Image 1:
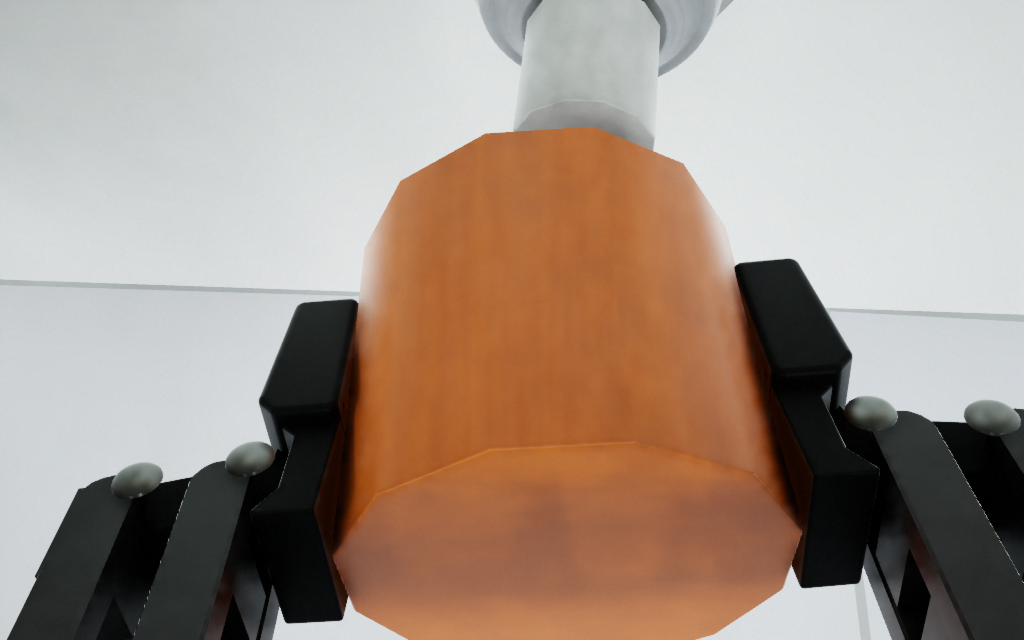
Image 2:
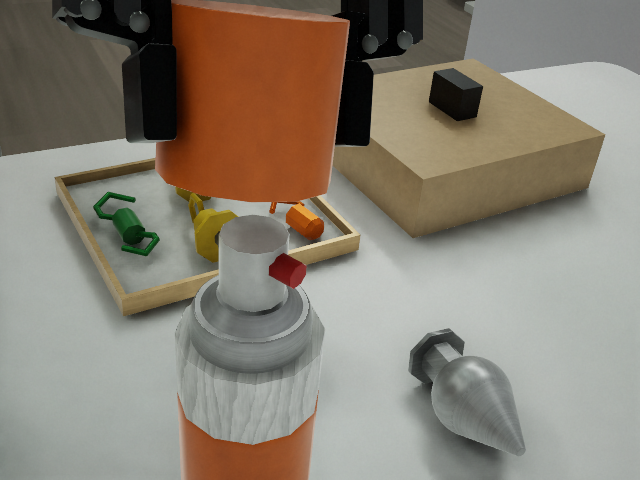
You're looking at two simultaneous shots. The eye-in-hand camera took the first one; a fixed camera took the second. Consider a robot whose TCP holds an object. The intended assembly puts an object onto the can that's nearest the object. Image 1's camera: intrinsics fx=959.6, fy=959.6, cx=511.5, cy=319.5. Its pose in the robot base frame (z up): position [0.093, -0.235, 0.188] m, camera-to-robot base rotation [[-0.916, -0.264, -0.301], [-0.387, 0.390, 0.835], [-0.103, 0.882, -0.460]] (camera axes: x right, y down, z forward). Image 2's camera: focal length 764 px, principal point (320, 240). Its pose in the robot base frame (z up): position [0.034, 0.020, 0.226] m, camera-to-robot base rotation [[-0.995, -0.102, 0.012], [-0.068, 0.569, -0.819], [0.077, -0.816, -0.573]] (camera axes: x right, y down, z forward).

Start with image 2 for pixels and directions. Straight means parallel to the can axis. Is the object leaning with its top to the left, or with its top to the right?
Top to the right

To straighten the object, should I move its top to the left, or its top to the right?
Top to the left

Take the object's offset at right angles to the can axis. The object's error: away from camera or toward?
Toward the camera.

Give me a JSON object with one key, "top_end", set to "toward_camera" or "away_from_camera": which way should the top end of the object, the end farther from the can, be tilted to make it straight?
{"top_end": "toward_camera"}

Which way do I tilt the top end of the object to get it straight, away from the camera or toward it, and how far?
Toward the camera, 16 degrees

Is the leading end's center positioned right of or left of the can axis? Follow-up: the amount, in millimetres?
2.9 mm left

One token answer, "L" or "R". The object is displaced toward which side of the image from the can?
L
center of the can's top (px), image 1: (583, 148)
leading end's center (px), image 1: (545, 269)
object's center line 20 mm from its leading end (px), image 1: (554, 402)
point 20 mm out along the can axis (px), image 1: (571, 282)
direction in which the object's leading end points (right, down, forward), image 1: [-0.03, -0.75, 0.67]
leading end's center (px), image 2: (244, 177)
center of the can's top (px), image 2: (254, 233)
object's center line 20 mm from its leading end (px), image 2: (251, 96)
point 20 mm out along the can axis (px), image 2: (256, 167)
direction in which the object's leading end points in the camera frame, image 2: [-0.11, 0.94, 0.32]
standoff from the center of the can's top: 18.1 mm
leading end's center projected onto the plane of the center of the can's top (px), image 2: (243, 236)
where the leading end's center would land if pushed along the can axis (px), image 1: (557, 149)
